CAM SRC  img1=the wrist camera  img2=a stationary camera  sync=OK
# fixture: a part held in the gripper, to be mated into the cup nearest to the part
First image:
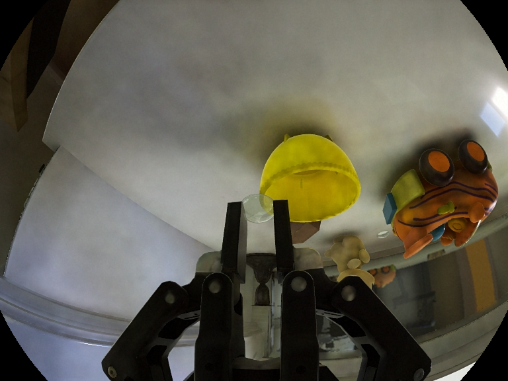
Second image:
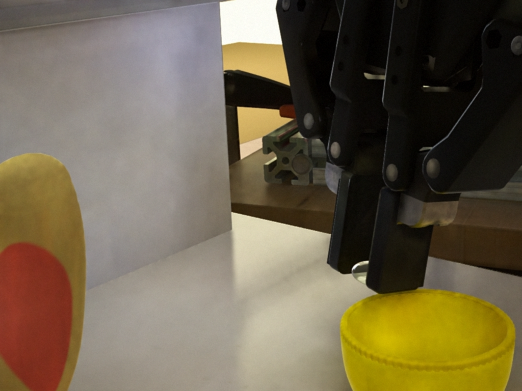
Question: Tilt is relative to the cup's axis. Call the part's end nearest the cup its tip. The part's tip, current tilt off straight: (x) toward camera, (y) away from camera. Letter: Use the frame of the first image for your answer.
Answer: y

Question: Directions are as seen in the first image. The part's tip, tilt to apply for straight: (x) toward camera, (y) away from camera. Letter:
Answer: x

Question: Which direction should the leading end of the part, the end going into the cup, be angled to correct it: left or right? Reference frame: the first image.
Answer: right

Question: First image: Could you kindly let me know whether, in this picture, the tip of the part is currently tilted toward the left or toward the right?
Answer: The tip is tilted toward the left.

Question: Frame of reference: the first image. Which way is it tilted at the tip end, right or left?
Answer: left

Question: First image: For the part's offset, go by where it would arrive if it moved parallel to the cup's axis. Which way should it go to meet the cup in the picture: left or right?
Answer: Right

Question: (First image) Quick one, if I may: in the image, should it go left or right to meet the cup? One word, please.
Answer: right
